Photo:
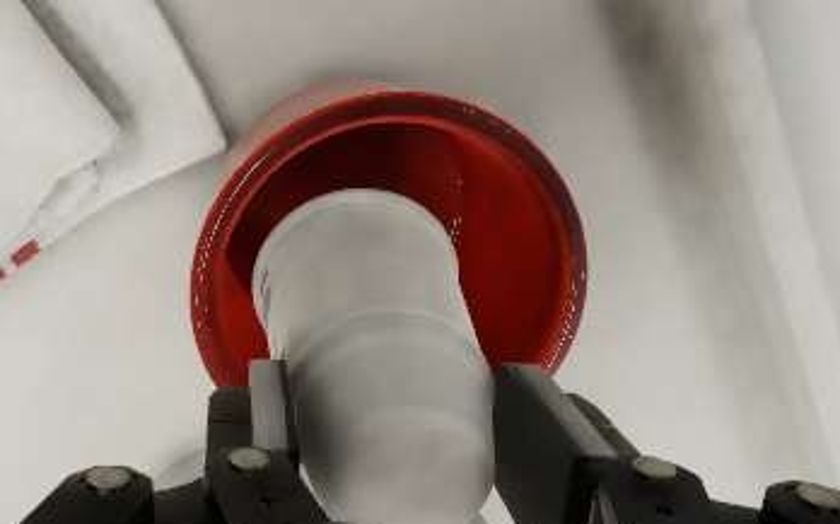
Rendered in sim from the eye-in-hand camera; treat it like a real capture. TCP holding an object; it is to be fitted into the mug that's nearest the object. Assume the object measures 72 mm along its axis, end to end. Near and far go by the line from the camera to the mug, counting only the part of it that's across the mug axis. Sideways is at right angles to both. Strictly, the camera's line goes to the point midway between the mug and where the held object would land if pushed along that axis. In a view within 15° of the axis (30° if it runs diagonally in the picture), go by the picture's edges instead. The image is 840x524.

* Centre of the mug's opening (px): x=385, y=296
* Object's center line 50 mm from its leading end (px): x=387, y=412
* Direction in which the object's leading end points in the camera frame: [0.03, -0.51, 0.86]
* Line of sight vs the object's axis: 29 deg
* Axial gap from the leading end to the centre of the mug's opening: 4.5 mm
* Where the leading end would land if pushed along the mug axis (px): x=350, y=276
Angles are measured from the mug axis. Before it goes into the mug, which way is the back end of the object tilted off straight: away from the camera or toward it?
The back end is tilted 7° away from the camera.
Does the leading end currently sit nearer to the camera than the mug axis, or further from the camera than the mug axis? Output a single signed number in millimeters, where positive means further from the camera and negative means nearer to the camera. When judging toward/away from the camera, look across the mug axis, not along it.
-8.3
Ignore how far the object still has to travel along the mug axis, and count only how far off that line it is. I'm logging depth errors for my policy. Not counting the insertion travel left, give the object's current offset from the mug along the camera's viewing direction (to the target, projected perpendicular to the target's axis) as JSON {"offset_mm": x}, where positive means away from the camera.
{"offset_mm": -8.3}
